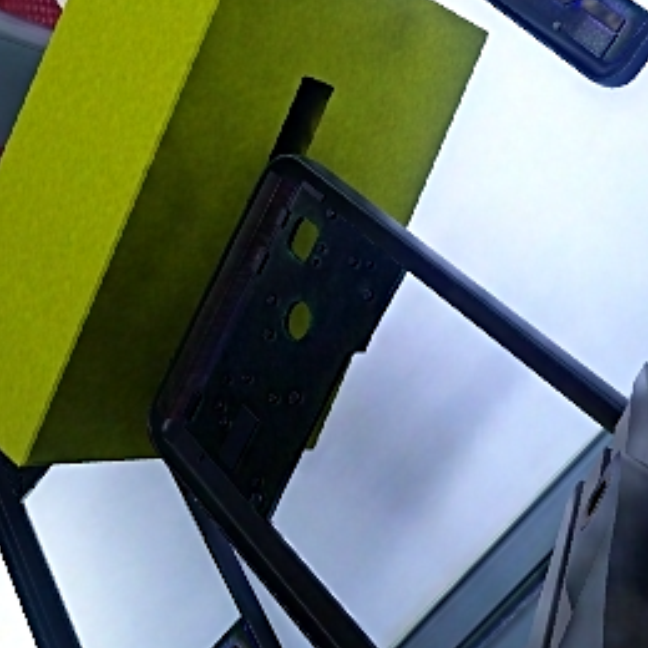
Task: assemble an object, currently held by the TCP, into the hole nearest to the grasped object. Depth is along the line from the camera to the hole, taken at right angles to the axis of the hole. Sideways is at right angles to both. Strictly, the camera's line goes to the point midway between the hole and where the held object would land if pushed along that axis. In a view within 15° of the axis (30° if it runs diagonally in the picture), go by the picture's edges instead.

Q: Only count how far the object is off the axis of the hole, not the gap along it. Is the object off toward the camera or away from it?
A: toward
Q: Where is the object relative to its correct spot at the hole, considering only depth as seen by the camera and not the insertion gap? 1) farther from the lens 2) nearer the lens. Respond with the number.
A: 2
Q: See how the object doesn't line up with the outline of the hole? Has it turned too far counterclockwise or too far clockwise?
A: counterclockwise
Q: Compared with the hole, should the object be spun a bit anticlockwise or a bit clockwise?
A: clockwise
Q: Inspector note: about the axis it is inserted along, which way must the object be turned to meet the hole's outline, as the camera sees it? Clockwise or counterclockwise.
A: clockwise
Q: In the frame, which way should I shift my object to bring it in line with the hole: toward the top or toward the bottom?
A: top
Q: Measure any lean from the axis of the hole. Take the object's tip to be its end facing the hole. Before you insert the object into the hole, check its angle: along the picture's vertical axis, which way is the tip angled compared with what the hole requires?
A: Up
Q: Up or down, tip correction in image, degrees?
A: Down 8°
